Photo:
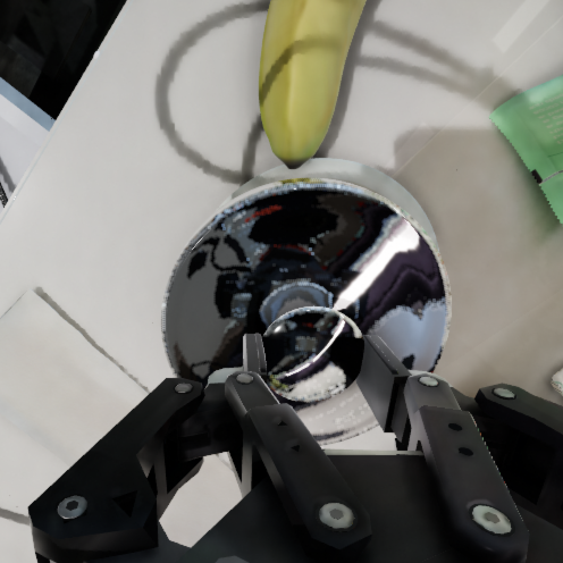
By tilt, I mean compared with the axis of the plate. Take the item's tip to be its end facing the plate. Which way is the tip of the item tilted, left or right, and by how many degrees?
Right, 5 degrees

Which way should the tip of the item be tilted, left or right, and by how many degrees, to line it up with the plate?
Left, 5 degrees

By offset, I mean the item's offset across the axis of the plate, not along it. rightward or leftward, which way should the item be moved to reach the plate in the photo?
rightward

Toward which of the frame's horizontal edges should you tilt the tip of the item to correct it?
Toward the bottom edge

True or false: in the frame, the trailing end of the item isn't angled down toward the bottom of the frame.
False
